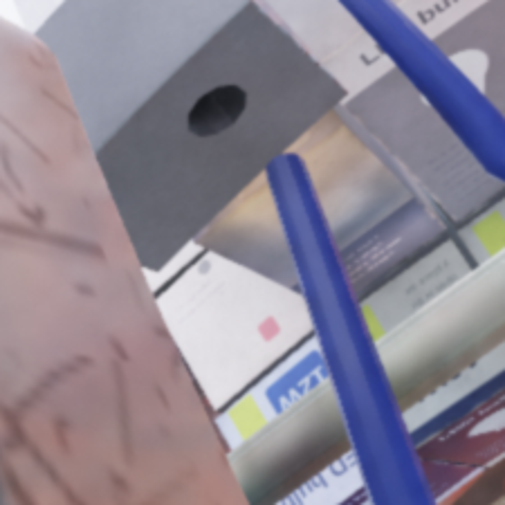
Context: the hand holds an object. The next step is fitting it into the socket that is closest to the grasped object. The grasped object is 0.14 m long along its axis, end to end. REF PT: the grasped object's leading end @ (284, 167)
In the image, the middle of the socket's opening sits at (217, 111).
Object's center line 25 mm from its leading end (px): (316, 260)
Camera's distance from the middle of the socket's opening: 18.5 cm
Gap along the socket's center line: 0.0217 m
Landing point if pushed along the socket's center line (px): (233, 101)
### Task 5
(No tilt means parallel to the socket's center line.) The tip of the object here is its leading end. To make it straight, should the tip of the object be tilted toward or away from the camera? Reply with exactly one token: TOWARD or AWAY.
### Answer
TOWARD
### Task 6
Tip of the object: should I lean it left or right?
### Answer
Left.
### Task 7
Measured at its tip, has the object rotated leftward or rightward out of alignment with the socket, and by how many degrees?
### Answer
Rightward, 13°
